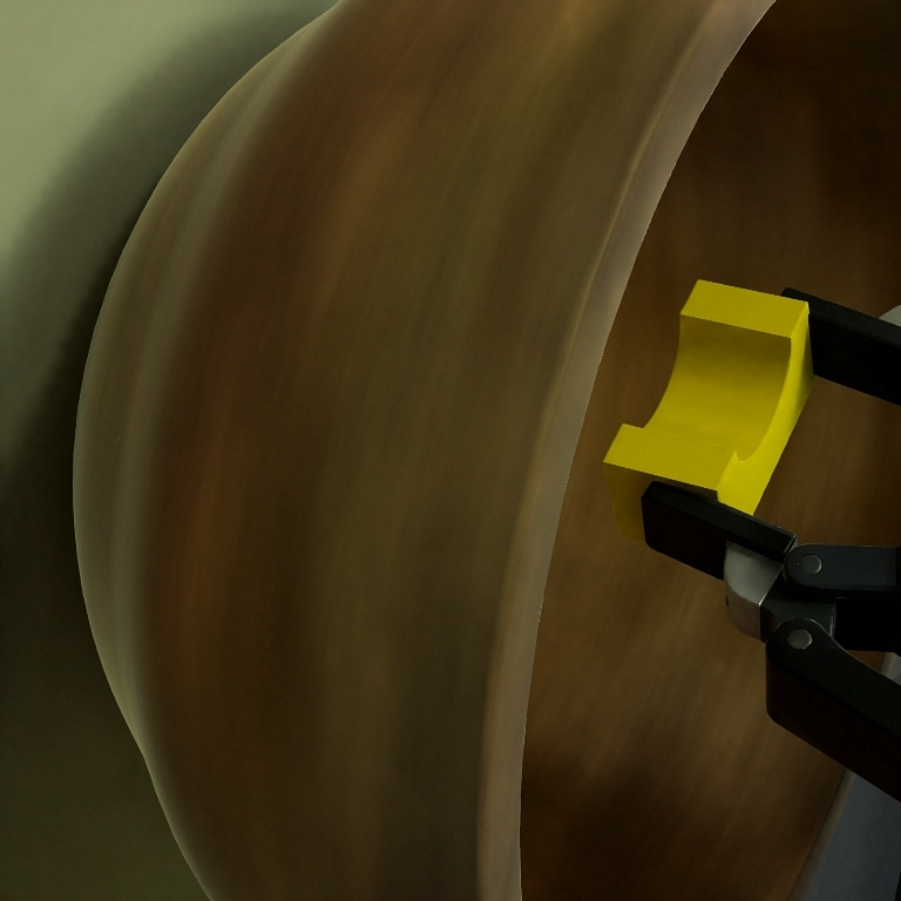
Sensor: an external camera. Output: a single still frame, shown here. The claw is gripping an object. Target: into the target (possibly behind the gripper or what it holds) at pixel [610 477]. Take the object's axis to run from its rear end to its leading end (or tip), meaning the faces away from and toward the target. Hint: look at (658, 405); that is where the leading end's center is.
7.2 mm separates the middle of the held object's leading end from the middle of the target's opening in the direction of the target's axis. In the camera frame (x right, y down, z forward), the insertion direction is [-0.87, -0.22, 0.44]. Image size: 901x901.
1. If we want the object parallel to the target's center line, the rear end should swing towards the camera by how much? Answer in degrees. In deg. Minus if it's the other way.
+1
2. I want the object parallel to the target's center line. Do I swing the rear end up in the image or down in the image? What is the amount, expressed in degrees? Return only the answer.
0°
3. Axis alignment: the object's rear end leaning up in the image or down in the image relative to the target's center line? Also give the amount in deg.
0°
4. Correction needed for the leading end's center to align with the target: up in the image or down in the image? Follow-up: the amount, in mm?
Down, 20 mm
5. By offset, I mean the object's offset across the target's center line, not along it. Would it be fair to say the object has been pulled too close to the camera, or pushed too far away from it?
pushed
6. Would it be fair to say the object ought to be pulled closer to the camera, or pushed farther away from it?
pulled
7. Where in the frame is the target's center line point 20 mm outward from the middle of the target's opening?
(684, 495)
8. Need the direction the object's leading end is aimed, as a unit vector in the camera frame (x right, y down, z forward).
[-0.88, -0.23, 0.42]
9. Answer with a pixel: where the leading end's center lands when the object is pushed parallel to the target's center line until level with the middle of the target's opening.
(631, 399)
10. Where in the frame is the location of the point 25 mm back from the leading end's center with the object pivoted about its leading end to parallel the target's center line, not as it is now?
(752, 427)
